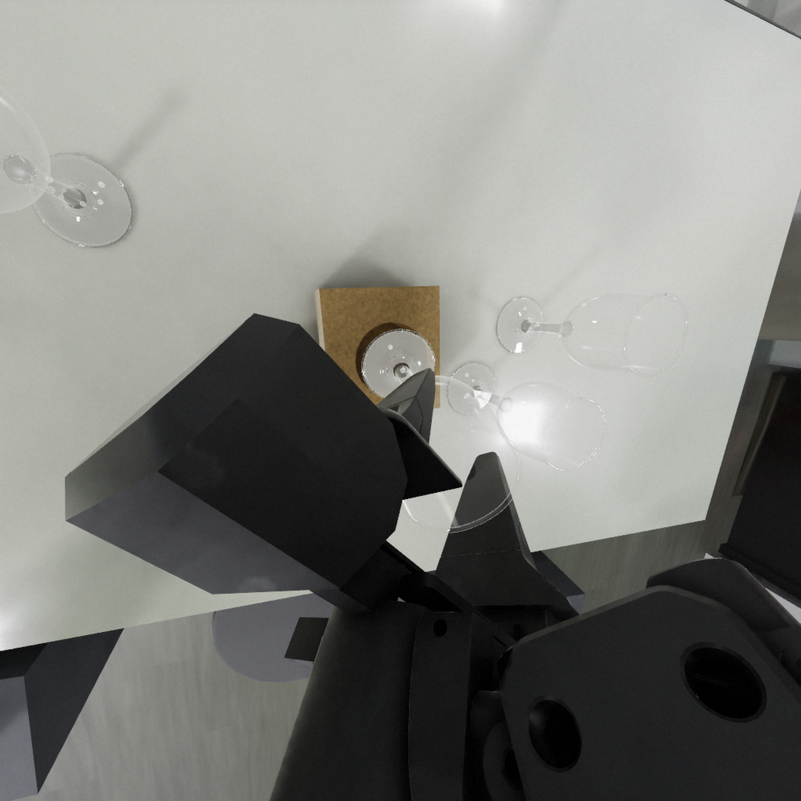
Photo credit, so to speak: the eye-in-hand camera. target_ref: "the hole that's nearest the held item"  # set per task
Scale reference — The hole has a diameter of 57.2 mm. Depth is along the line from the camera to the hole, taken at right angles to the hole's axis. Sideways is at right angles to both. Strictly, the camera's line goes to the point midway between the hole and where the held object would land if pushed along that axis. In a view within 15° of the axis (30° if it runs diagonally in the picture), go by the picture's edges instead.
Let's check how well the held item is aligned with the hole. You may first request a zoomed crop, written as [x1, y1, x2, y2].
[260, 250, 550, 540]
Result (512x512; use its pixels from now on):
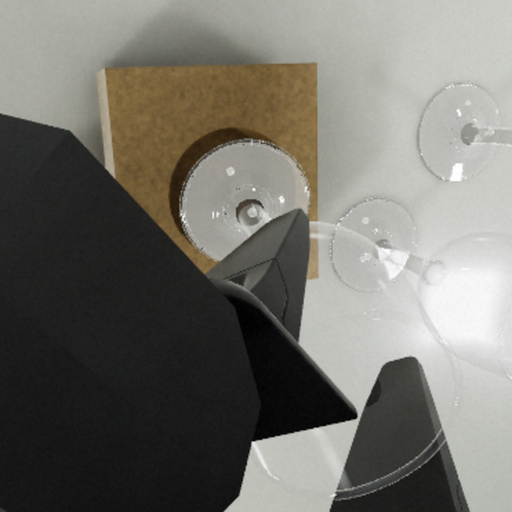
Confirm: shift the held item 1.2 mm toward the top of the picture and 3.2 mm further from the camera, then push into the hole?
Not yet. That move goes the wrong way. Swing the held item's rear end 12° toward the top of the picture, pivoting on its leading end. Shift the held item 1.2 mm toward the top of the picture and 3.2 mm nearer to the camera. Then push it straight in.
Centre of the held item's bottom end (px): (245, 203)
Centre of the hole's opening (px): (234, 195)
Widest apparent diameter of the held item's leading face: 132 px
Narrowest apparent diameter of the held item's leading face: 123 px
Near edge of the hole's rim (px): (176, 164)
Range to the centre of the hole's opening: 26.6 cm
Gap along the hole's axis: 9.0 mm
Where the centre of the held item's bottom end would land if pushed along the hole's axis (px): (239, 200)
